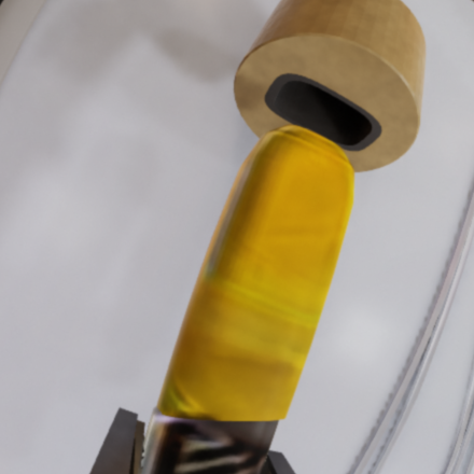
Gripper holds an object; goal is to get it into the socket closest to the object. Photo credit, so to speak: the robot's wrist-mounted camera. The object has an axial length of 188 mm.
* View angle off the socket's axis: 47°
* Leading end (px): (313, 136)
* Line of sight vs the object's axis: 58°
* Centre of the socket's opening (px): (323, 114)
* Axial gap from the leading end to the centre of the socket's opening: 18.0 mm

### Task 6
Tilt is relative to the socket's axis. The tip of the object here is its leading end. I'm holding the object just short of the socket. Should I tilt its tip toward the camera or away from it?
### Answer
Away from the camera.

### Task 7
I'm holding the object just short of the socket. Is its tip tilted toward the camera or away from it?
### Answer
Toward the camera.

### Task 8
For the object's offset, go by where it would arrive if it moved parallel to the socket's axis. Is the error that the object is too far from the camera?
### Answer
No

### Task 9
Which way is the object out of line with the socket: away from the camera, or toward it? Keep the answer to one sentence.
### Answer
It is out of line toward the camera.
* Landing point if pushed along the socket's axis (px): (329, 91)
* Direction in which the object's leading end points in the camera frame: [0.29, -0.90, 0.33]
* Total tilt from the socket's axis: 8°
